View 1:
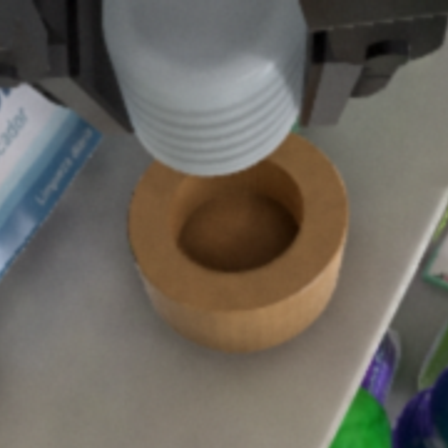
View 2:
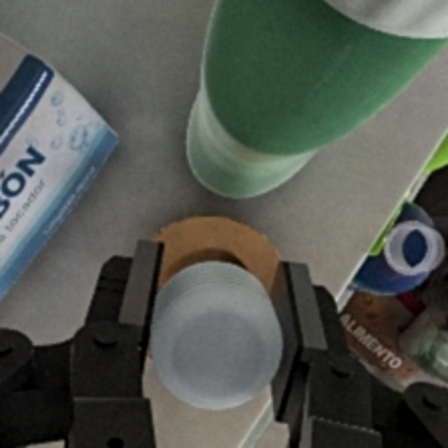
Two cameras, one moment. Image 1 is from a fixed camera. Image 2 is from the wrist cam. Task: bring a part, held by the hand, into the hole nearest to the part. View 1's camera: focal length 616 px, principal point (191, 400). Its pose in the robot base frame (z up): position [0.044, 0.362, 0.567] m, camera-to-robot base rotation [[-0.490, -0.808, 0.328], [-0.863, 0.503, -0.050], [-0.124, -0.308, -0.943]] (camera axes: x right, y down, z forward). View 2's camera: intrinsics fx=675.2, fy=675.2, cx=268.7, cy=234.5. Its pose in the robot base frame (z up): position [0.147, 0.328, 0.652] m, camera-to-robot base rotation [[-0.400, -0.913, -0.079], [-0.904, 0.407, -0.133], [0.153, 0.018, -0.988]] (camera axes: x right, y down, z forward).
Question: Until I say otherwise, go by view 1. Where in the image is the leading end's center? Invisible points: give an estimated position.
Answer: (214, 92)

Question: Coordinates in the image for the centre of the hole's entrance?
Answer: (235, 212)

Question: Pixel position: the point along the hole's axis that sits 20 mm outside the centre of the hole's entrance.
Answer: (229, 152)

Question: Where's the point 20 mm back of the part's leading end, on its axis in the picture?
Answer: (201, 6)

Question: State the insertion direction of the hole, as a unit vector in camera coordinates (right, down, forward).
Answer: [0.12, 0.31, 0.94]

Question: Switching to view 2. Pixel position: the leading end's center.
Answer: (212, 319)

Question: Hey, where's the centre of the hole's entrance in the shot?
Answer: (209, 298)

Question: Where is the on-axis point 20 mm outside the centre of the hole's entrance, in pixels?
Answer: (214, 306)

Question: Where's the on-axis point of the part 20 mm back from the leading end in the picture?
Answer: (216, 349)

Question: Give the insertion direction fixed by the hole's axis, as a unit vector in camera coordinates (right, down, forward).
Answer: [-0.15, -0.02, 0.99]

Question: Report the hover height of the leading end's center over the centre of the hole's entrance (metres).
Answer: 0.037 m

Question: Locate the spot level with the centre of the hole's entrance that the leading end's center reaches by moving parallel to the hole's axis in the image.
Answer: (204, 302)

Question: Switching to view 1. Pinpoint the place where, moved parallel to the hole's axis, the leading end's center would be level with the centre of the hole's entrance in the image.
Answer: (228, 217)

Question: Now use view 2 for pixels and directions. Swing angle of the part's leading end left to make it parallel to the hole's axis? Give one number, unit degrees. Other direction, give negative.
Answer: 1

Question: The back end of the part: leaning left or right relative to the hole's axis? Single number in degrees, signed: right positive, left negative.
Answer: -1

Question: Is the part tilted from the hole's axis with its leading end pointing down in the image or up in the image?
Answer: up

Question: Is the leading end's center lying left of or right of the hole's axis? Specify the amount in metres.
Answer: left, 0.002 m
